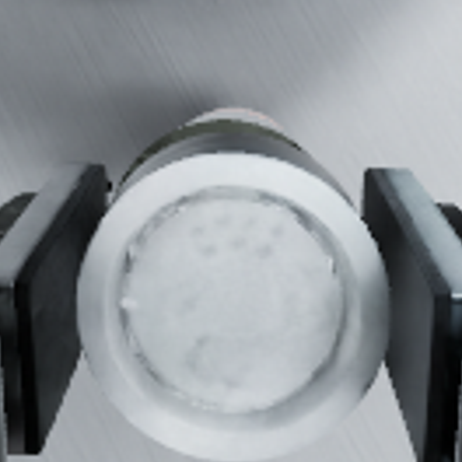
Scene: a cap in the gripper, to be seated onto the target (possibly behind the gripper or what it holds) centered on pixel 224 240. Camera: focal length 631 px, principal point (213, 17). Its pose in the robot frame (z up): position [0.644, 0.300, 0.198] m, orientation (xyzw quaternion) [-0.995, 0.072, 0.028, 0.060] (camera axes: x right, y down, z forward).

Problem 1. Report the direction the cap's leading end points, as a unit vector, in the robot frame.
[0.00, 0.17, -0.99]
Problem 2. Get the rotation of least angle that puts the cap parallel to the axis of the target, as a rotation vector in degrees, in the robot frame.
[-10, 0, 0]
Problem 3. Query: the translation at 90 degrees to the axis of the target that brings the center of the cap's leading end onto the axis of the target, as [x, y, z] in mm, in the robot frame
[-1.5, 1.1, 0.0]
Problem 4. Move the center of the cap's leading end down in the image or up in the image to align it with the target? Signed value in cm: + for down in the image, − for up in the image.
-0.09
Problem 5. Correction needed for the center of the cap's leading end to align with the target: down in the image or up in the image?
Up
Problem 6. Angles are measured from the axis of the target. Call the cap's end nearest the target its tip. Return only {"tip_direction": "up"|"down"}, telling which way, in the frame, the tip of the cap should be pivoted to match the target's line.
{"tip_direction": "down"}
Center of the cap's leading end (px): (231, 267)
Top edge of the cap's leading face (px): (231, 131)
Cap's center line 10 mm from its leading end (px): (231, 300)
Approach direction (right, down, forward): [0.06, 0.12, 0.99]
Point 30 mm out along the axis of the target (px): (213, 299)
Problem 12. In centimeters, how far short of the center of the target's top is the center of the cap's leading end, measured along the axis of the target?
Unclear from nearly end-on: probably 0.90 to 2.10 cm. A look from the side would settle it.
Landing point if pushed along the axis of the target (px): (234, 246)
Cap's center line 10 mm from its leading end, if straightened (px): (229, 288)
